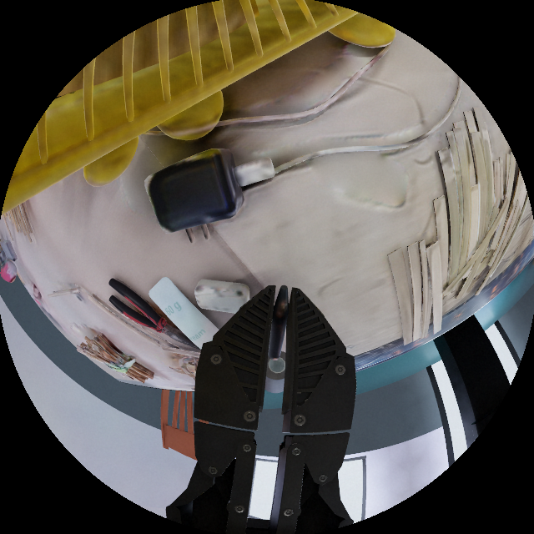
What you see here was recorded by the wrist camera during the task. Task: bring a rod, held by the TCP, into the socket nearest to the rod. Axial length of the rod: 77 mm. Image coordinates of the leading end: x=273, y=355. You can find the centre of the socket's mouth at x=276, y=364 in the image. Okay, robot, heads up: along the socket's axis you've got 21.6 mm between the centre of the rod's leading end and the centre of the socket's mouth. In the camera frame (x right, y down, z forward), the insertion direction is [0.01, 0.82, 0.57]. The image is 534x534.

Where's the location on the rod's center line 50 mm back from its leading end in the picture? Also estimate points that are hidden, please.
x=279, y=318

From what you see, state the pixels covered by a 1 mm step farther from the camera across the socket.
0.9

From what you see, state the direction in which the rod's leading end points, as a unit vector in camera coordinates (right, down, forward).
[-0.05, 0.82, 0.56]

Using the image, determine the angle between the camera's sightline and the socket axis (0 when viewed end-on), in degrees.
26°

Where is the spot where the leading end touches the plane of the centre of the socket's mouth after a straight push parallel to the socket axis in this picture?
x=273, y=365

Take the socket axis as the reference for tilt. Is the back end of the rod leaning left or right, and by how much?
Right, 3°

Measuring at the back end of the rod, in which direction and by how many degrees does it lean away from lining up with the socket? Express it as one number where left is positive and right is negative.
-3°
